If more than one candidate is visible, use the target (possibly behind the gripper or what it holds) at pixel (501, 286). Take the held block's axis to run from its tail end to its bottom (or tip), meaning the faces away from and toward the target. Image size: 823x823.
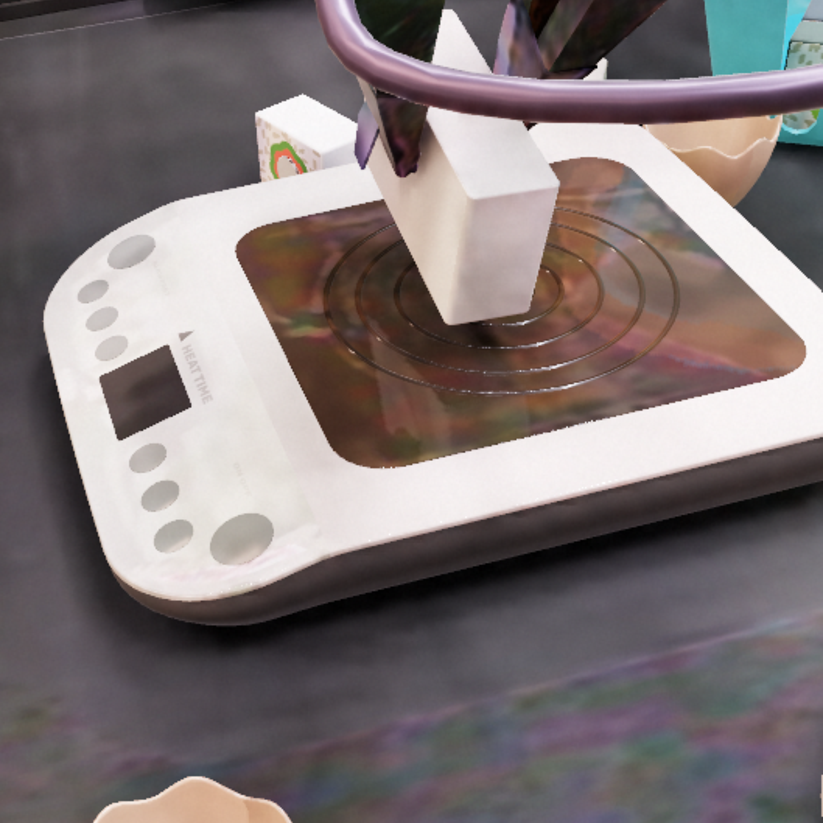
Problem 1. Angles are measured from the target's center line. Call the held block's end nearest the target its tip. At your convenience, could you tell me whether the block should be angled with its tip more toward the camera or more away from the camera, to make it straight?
Toward
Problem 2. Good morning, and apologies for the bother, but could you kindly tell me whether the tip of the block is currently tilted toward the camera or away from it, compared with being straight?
Away
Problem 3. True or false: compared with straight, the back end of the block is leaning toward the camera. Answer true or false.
true
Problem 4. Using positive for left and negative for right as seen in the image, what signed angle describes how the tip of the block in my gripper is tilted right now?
8°
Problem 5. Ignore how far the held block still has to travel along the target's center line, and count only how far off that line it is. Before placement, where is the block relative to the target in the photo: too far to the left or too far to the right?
It's too far to the left.
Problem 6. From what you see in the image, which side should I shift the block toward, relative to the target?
The right
